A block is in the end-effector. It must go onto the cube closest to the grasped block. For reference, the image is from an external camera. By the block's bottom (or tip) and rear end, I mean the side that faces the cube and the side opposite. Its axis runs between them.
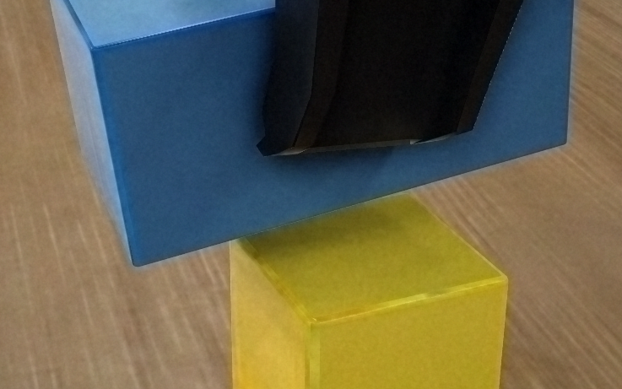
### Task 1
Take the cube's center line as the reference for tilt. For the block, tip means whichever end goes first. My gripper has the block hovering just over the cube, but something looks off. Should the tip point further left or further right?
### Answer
Further left.

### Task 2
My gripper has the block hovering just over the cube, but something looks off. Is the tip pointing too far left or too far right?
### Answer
Too far right.

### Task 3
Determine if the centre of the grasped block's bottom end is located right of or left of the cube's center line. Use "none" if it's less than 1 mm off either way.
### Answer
Left

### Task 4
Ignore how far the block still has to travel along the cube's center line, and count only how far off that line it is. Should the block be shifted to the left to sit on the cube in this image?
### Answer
No

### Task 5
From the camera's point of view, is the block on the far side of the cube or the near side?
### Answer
The far side

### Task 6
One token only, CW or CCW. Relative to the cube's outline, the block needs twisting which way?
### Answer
CCW

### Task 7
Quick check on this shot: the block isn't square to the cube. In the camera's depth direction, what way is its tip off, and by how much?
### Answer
Away from the camera, 8°
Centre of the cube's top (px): [365, 250]
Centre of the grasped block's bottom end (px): [321, 149]
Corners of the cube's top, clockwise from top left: [224, 224], [410, 188], [516, 277], [310, 325]
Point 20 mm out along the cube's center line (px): [369, 113]
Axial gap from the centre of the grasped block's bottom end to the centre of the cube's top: 11 mm
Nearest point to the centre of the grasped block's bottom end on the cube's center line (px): [367, 175]
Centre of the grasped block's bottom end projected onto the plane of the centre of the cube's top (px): [320, 222]
